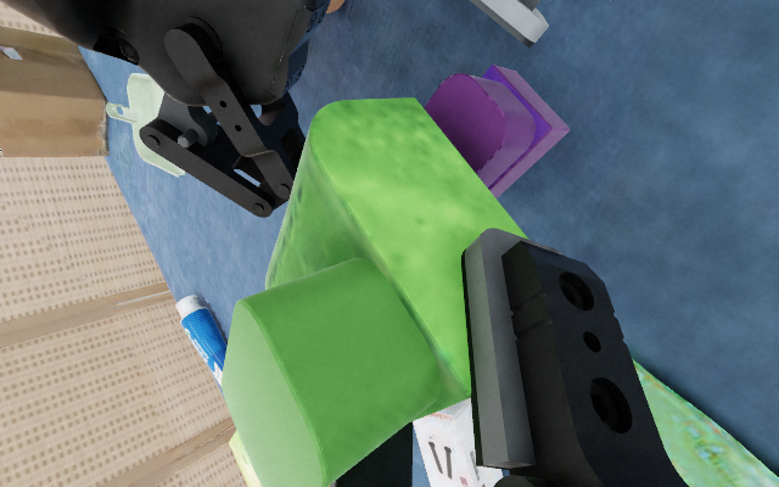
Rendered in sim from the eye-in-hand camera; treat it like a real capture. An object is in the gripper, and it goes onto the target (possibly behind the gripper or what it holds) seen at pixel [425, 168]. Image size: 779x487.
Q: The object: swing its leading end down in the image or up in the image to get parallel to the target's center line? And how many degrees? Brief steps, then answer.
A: Leading end at [425, 257]
50 mm back along its center line: [265, 325]
If it were straight, that would be at [276, 314]
The difference has a component of 13.3 px down in the image
At about 4.73 px/mm, that's 13.3 / 4.73 = 2.8 mm
Its tail end leans asin(2.8 / 50) = 3° that way, so its leading end points up in the image
Answer: Down, 3°

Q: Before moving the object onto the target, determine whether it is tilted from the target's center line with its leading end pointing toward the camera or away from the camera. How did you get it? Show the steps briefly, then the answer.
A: Leading end at [425, 257]
50 mm back along its center line: [265, 325]
If it were straight, that would be at [276, 314]
The difference has a component of 16.4 px away from the camera
At about 2.29 px/mm, that's 16.4 / 2.29 = 7.2 mm
Its tail end leans asin(7.2 / 50) = 8° that way, so its leading end points toward the camera
Answer: Toward

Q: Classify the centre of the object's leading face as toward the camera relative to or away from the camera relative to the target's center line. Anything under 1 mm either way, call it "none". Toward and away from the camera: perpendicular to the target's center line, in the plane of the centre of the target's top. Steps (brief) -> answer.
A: Leading end at [425, 257], target at [425, 168]
Gap along the axis ≈ 18.0 mm
Pushed straight on, it lands at [457, 244]
Its miss has a component of 15.2 px toward the camera
Scale that way ≈ 2.44 px/mm
Offset = 15.2 / 2.44 = 6.2 mm
Answer: Toward

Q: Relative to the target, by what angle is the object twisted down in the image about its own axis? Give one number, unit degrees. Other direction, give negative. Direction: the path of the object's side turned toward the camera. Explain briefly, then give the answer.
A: Across its leading end, its midline runs from [370, 178] to [490, 350]
Matched to the target, that would run from [371, 177] to [488, 351]
So it's rolled about 1° up in the image
Answer: -1

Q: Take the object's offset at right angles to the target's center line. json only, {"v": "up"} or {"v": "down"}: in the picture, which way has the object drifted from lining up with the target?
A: {"v": "down"}

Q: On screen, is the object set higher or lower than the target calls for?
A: lower
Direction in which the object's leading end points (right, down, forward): [0.75, -0.27, 0.60]
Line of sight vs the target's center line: 37°
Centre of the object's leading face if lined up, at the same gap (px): [390, 171]
